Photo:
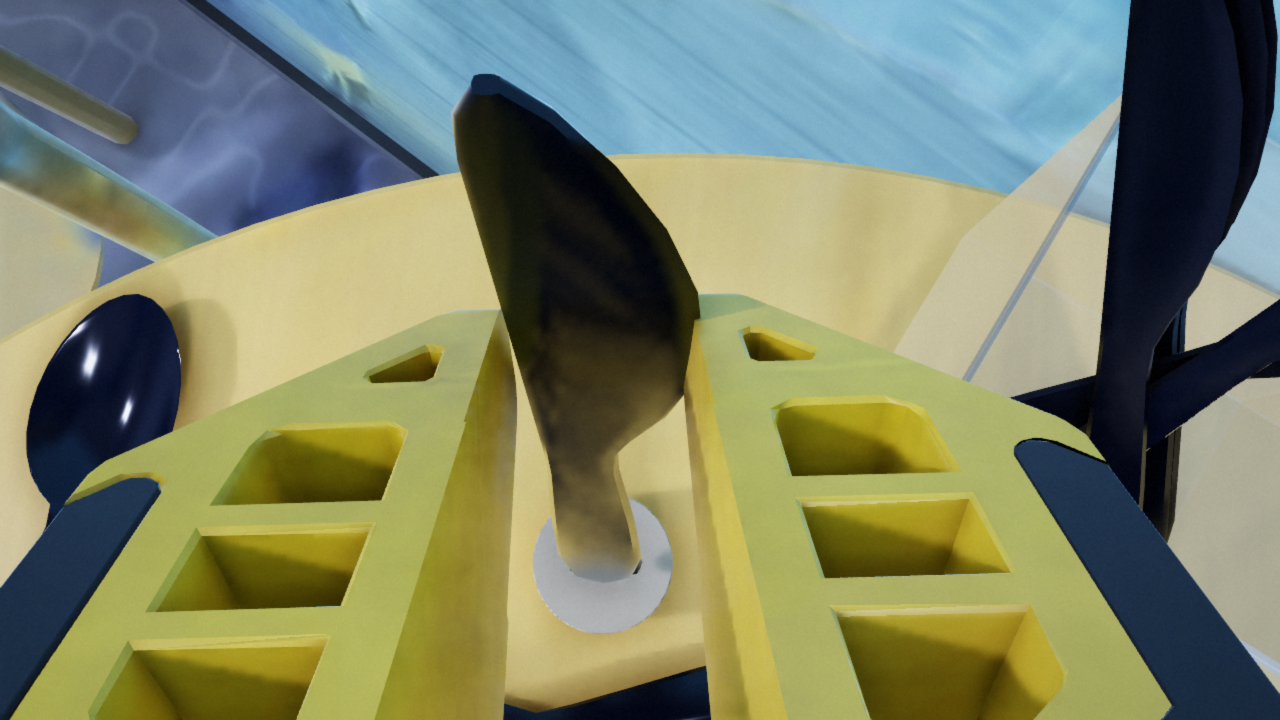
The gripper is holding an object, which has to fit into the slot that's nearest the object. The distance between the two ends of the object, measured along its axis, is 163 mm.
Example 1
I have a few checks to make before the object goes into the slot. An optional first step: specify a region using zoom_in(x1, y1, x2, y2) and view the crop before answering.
zoom_in(530, 490, 670, 630)
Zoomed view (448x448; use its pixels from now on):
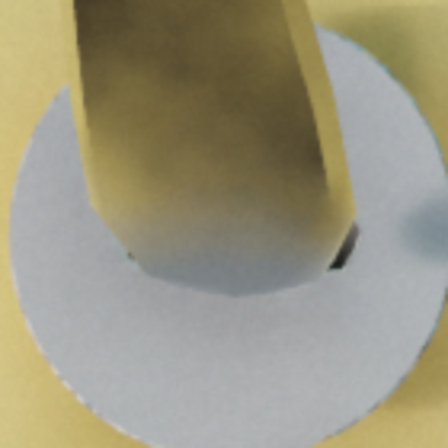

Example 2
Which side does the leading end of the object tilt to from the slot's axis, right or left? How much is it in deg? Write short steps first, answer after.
Leading end at (232, 272)
50 mm back along its center line: (225, 85)
If it were straight, that would be at (204, 299)
The difference has a component of 18.7 px right
At about 22.35 px/mm, that's 18.7 / 22.35 = 0.8 mm
Its back end leans asin(0.8 / 50) = 1° that way, so its leading end points left
=> left, 1 degree

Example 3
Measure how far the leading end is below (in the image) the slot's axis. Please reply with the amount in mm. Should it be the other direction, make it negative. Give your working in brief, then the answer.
Leading end at (232, 272), slot at (232, 232)
Gap along the axis ≈ 13.9 mm
Pushed straight in, it lands at (238, 267)
Its miss has a component of 35.4 px toward the bottom of the picture
Scale that way ≈ 16.7 px/mm
Offset = 35.4 / 16.7 = 2.1 mm
=> 2.1

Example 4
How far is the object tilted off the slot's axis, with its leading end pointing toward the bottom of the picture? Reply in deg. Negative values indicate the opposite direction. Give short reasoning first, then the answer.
Leading end at (232, 272)
50 mm back along its center line: (225, 85)
If it were straight, that would be at (204, 299)
The difference has a component of 214.1 px toward the top of the picture
At about 22.62 px/mm, that's 214.1 / 22.62 = 9.5 mm
Its back end leans asin(9.5 / 50) = 11° that way, so its leading end points toward the bottom of the picture
=> 11

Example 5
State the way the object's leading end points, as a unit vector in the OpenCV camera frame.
[-0.02, 0.34, 0.94]

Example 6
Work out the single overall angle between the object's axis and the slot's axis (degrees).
11 degrees
